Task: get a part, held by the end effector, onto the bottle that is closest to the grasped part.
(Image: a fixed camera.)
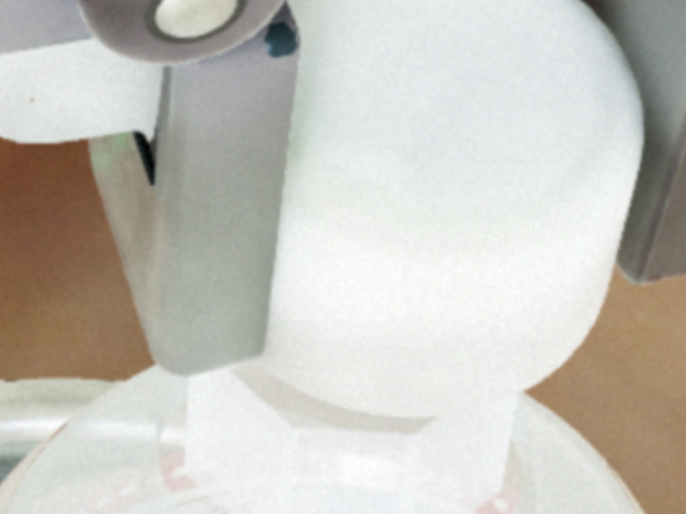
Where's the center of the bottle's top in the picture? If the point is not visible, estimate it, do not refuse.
[358, 318]
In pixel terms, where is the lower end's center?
[401, 238]
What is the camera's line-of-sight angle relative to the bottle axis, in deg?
40
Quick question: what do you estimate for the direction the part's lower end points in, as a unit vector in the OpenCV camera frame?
[-0.17, 0.63, 0.75]
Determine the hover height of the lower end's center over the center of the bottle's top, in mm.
4.6
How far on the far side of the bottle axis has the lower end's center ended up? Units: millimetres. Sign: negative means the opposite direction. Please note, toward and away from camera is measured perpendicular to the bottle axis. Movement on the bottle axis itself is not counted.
3.9
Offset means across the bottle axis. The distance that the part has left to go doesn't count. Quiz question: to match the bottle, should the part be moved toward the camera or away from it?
Toward it
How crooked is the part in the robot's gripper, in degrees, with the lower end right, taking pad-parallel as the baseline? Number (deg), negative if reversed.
0
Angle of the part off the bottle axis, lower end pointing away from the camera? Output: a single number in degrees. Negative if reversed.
6
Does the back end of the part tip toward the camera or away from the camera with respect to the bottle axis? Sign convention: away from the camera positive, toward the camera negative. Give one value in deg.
-6
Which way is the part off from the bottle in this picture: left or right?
right
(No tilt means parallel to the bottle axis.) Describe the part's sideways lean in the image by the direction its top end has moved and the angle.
Right, 2°
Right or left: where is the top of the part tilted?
right
